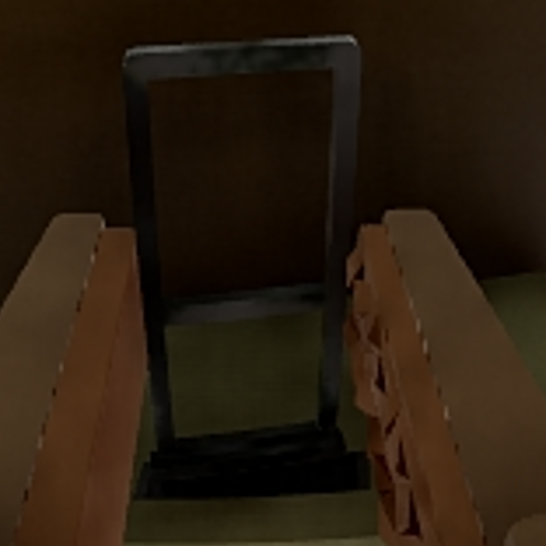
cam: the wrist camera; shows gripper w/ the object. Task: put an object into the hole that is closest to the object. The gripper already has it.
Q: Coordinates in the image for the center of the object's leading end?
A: [248, 462]
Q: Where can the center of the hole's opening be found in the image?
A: [250, 477]
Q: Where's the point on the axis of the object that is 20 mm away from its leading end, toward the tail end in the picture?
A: [246, 304]
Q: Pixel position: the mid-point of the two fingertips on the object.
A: [244, 286]
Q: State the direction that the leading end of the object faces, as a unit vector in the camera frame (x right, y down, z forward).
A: [0.00, 0.92, 0.39]
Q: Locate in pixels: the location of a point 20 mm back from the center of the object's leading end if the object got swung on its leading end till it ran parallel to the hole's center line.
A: [207, 302]
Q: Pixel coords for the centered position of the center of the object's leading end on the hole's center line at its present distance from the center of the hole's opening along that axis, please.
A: [246, 462]
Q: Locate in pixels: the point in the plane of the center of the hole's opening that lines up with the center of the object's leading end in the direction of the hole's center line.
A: [252, 478]
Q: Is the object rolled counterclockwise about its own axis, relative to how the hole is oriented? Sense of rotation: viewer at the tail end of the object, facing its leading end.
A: Yes
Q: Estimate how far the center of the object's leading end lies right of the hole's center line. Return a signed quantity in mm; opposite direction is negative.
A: 0.1
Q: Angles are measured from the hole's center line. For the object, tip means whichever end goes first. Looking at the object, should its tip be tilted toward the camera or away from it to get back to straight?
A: toward
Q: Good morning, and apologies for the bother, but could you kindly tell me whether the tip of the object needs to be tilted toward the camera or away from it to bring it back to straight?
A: Toward
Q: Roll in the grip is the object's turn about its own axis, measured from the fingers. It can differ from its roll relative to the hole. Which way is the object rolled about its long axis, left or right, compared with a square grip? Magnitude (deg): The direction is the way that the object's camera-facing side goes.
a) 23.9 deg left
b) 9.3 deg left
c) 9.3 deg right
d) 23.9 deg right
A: c
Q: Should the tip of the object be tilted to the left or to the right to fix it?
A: The tip should be tilted to the right.
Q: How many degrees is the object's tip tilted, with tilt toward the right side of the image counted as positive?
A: -9.1°
